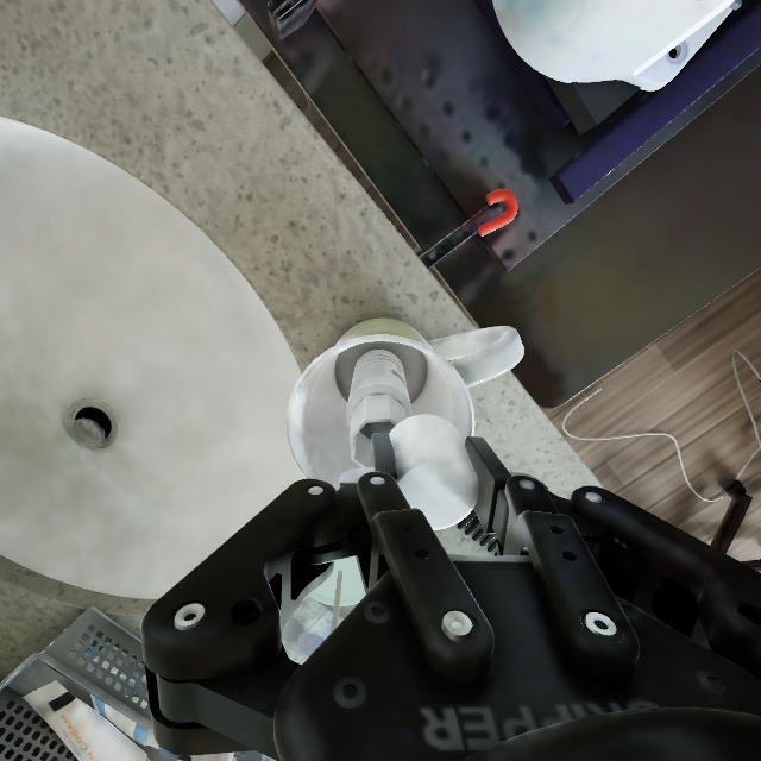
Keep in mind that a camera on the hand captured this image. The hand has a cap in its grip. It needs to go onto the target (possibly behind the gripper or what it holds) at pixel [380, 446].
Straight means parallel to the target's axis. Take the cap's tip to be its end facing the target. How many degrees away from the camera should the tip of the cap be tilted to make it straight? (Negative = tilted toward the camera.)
3°
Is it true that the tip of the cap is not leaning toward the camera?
No
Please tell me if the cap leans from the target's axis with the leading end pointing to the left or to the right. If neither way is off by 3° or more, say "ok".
ok
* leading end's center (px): (422, 448)
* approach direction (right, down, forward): [-0.02, -0.30, 0.95]
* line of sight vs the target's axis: 26°
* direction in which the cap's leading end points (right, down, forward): [-0.04, -0.34, 0.94]
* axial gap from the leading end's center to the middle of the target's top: 4.4 mm
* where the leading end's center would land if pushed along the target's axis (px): (421, 443)
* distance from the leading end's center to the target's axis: 18.6 mm
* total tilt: 3°
